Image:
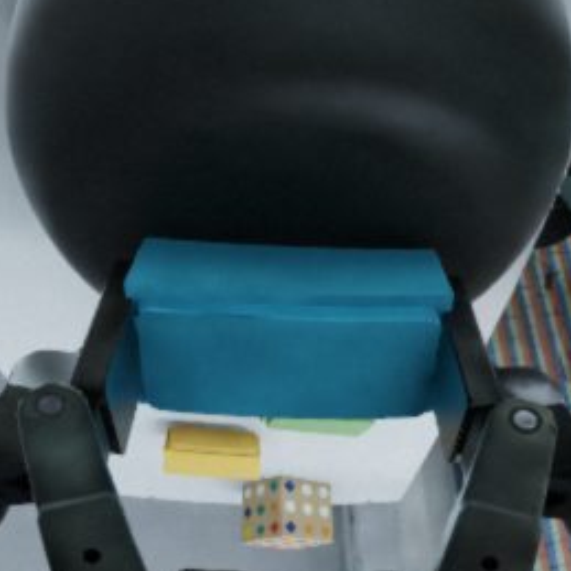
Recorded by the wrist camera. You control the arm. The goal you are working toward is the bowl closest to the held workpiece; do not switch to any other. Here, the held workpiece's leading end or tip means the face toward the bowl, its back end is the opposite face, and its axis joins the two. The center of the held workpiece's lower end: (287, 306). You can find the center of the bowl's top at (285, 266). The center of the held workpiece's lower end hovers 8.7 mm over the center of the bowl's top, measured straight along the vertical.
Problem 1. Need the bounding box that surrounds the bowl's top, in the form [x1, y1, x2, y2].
[69, 104, 502, 358]
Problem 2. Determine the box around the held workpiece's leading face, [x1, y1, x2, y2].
[144, 236, 434, 360]
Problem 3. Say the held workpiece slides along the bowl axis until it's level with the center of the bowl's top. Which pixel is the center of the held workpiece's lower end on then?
(287, 275)
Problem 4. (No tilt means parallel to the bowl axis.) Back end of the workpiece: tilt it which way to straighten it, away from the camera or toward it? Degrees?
Away from the camera, 26°
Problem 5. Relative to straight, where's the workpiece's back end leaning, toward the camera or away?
It's leaning toward the camera.
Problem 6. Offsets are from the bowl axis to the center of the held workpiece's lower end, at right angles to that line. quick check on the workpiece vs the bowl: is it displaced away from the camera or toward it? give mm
away from the camera, 4 mm
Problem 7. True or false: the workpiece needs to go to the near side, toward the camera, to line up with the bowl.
True
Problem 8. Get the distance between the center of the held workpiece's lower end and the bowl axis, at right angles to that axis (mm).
4 mm
